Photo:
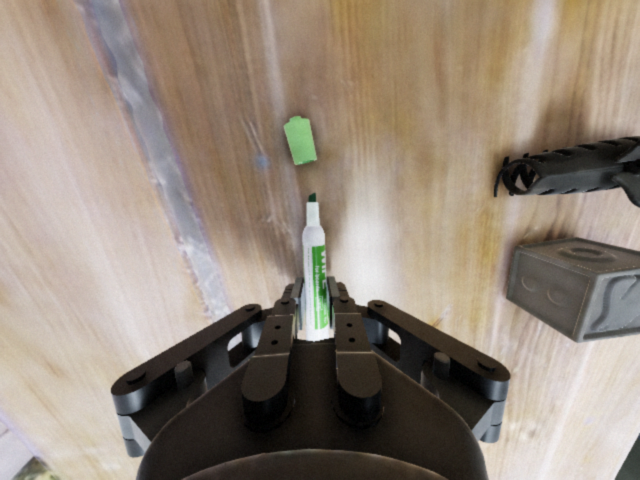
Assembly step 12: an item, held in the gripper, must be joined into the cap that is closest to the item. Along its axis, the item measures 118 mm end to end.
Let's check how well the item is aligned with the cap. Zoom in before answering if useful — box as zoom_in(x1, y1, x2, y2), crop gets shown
zoom_in(250, 150, 350, 250)
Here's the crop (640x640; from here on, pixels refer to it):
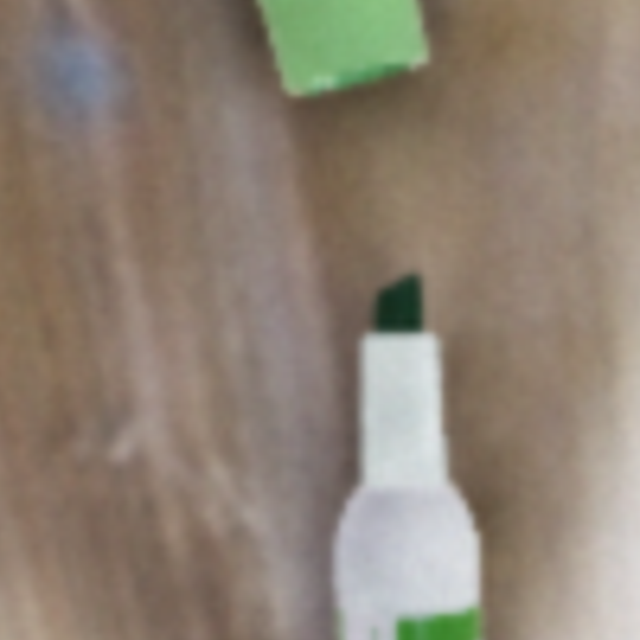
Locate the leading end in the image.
[405, 271]
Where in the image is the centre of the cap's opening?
[357, 76]
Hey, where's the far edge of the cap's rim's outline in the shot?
[359, 81]
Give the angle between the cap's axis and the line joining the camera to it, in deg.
85°
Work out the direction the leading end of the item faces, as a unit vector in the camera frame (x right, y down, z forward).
[-0.03, -0.98, -0.20]
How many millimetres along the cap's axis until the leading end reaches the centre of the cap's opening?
21 mm
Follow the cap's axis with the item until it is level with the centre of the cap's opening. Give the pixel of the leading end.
[355, 72]
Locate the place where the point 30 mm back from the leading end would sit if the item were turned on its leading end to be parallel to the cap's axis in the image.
[469, 532]
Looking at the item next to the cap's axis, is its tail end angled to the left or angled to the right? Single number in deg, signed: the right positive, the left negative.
-12
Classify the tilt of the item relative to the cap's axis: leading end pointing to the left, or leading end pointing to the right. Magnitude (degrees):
right, 12°
